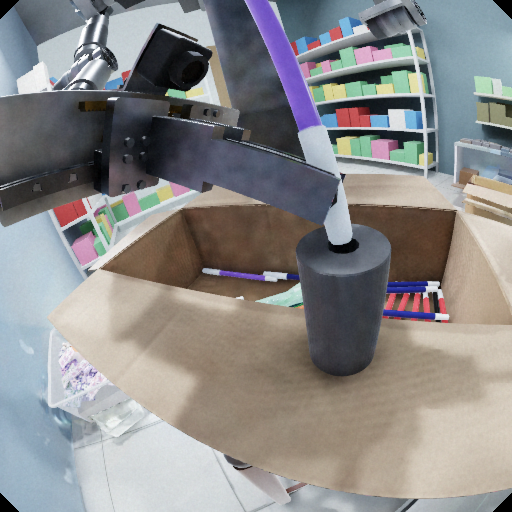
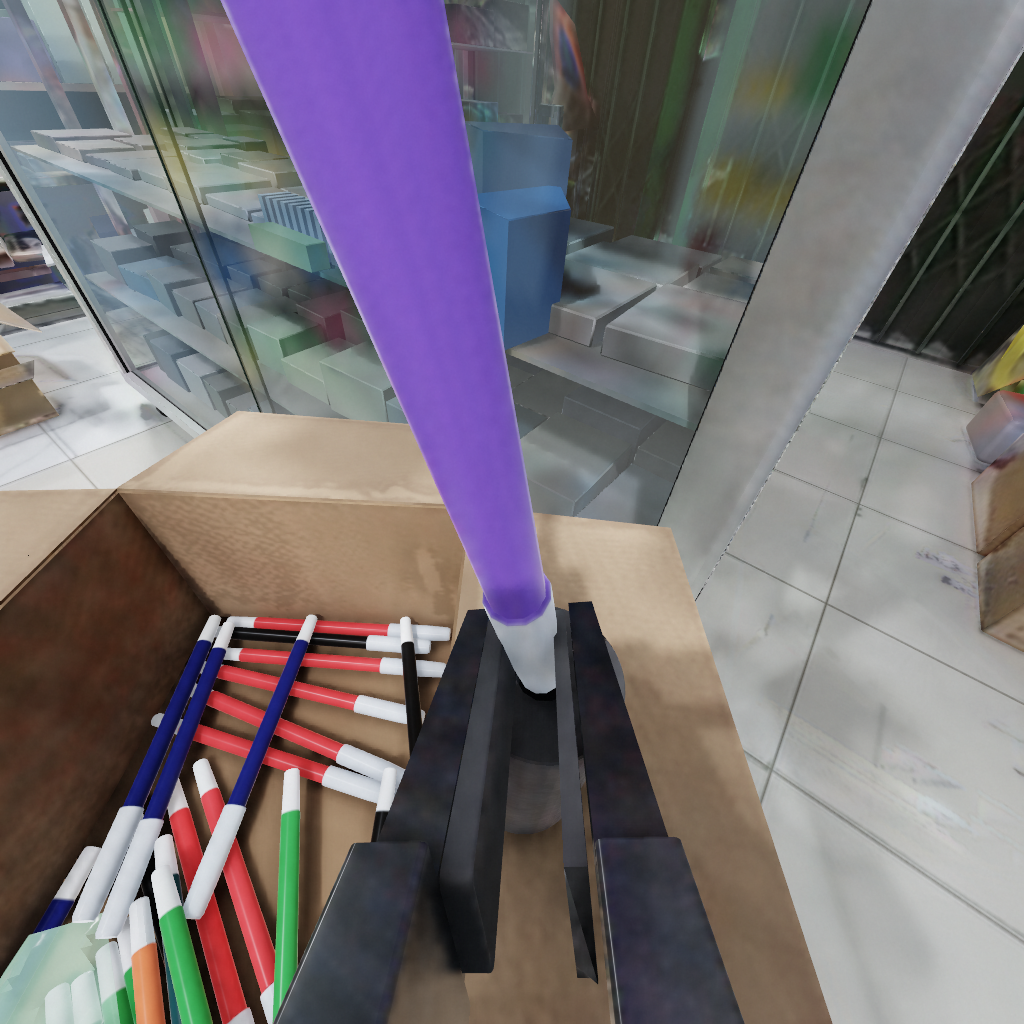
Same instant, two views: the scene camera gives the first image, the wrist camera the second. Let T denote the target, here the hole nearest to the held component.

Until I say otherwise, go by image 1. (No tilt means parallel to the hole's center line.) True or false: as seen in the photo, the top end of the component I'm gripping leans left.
True

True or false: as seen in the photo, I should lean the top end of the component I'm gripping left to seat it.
False

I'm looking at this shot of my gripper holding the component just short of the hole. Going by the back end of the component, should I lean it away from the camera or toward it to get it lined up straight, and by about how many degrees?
Toward the camera, 12°

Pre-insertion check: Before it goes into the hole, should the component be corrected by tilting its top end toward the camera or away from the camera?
Its top end should be tilted 12° toward the camera.

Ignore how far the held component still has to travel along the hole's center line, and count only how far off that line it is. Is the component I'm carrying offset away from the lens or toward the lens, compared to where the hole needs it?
It's offset away from the lens.
